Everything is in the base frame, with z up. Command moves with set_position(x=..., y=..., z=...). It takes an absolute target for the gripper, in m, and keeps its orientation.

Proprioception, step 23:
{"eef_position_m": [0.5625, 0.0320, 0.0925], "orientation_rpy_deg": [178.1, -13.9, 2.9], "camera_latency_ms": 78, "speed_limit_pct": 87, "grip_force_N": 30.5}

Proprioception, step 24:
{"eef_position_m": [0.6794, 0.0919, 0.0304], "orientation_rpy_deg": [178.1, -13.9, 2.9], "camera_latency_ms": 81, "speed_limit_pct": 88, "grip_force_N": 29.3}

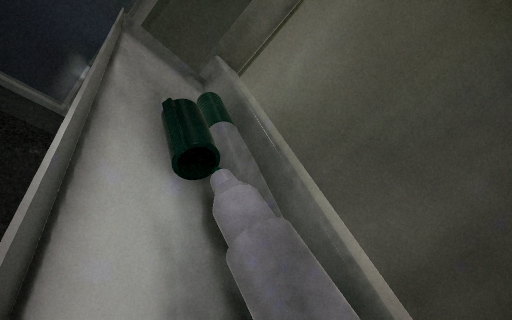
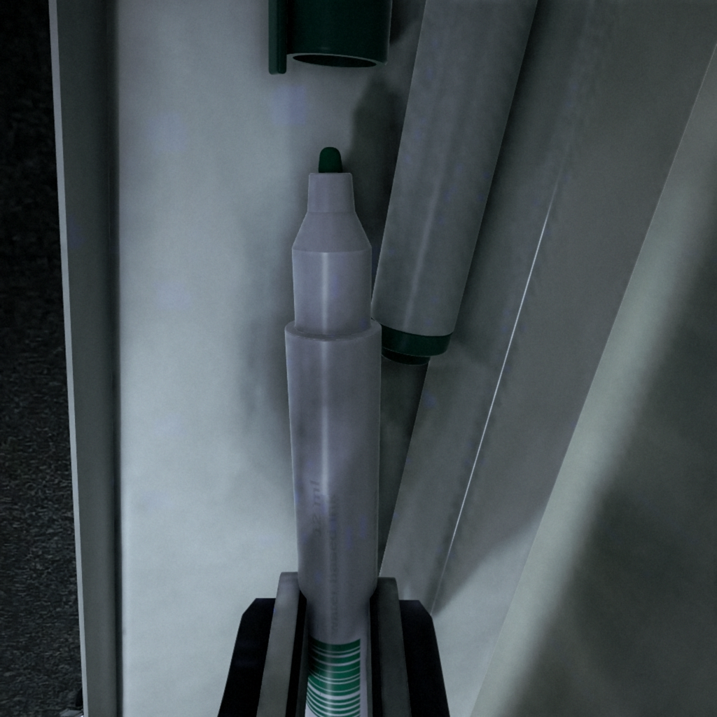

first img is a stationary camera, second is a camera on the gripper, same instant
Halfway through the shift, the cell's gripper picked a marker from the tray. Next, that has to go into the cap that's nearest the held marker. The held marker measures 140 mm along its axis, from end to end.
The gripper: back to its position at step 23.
set_position(x=0.5625, y=0.0320, z=0.0925)
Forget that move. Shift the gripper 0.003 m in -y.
set_position(x=0.6794, y=0.0889, z=0.0304)
